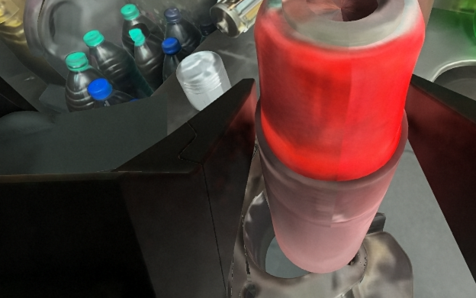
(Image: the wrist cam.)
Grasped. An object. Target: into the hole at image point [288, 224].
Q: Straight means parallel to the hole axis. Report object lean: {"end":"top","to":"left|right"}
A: {"end":"top","to":"right"}

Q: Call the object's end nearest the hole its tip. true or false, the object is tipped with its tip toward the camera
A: false

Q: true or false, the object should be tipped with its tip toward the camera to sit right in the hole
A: true

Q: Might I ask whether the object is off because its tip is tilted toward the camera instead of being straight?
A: No

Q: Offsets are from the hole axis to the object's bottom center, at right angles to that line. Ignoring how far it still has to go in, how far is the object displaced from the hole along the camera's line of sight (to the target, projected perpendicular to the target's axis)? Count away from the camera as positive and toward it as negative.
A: -3.1 mm

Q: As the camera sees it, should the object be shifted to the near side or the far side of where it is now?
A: the far side

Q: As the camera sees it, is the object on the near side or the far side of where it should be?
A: the near side

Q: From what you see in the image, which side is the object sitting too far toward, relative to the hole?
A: The right
